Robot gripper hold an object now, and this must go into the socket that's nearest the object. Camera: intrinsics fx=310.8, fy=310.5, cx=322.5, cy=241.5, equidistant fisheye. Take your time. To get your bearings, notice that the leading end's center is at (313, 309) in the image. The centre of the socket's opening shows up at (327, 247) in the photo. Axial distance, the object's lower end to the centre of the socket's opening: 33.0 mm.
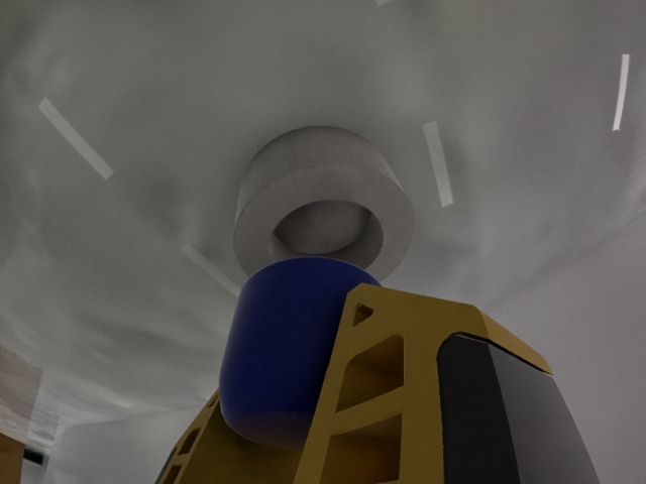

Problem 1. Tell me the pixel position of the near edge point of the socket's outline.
(321, 200)
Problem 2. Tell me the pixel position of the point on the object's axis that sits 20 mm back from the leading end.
(311, 368)
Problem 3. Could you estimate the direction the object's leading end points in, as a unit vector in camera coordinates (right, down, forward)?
[0.01, -0.62, 0.79]
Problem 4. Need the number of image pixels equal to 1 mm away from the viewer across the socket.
1.9
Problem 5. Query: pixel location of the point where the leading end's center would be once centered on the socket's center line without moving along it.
(341, 319)
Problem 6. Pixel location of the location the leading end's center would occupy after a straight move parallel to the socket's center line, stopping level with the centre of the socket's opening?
(304, 235)
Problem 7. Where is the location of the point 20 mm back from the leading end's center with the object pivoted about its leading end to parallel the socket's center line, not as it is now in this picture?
(322, 371)
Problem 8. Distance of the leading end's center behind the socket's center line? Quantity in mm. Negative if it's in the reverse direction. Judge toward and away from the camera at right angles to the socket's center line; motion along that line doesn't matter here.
-8.1
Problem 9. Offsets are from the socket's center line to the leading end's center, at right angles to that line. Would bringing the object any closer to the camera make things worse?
Yes
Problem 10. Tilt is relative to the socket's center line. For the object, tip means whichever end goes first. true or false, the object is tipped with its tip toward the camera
false
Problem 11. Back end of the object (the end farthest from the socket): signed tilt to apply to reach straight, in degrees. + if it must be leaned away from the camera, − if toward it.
6°
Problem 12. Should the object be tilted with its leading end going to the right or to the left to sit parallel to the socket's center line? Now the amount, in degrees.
7° left
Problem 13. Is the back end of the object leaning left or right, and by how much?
Left, 7°
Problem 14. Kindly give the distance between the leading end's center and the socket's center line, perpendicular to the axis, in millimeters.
11.3
